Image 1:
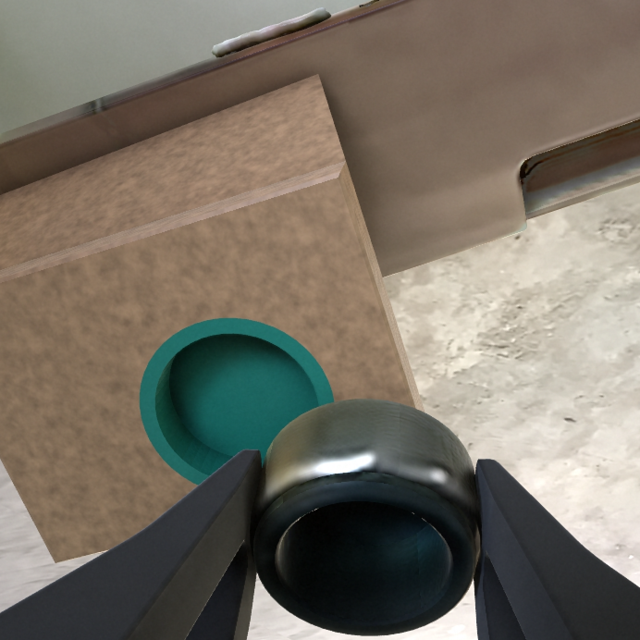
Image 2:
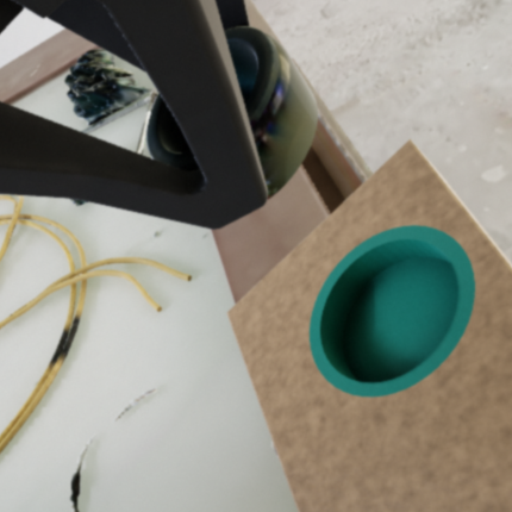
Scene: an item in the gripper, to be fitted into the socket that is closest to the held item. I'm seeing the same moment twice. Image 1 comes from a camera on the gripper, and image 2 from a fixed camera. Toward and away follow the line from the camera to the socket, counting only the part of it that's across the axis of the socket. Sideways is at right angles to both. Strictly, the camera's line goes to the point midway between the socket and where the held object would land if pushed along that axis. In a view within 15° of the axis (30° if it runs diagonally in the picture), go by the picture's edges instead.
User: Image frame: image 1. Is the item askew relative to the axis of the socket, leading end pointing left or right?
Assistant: Left

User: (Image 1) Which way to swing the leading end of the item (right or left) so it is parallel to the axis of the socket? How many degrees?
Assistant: 3 degrees right

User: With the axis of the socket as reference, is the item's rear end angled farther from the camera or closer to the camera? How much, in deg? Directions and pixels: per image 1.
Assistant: 10 degrees farther

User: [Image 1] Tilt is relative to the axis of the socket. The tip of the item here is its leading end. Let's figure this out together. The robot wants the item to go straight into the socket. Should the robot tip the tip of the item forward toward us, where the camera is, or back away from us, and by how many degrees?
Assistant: Back away from us, 10 degrees.

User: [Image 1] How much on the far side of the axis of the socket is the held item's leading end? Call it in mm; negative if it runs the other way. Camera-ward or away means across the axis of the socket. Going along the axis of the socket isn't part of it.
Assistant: -15

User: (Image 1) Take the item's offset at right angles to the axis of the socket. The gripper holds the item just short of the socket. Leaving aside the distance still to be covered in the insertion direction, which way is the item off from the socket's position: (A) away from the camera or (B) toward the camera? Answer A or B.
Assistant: B

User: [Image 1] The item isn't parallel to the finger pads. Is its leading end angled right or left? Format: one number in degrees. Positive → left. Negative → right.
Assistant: 0

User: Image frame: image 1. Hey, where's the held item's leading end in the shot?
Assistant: [368, 480]

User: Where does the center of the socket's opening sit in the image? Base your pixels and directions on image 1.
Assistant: [236, 410]

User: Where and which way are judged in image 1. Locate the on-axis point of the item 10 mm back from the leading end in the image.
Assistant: [365, 526]

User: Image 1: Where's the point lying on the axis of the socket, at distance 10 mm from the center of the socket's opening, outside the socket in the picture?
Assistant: [226, 432]

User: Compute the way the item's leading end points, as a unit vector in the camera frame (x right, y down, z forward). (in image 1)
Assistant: [0.06, -0.49, 0.87]

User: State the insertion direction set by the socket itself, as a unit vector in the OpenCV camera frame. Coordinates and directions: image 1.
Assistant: [0.06, -0.32, 0.94]

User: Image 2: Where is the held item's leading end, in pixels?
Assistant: [248, 150]

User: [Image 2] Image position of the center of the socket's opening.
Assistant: [382, 310]

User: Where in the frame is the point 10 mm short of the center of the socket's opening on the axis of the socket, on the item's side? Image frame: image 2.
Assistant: [361, 296]

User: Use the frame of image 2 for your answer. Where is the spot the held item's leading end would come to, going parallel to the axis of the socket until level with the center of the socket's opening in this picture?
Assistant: [342, 225]

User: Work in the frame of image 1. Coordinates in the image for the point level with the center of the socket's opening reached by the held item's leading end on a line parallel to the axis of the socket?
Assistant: [374, 382]

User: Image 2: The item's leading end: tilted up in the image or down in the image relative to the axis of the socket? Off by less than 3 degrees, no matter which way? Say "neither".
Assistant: Down

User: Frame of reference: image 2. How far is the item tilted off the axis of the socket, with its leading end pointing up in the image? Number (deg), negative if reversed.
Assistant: -9

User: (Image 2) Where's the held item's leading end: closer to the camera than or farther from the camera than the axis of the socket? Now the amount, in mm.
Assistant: 30 mm farther

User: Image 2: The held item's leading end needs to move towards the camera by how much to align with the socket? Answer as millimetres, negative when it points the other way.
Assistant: 30
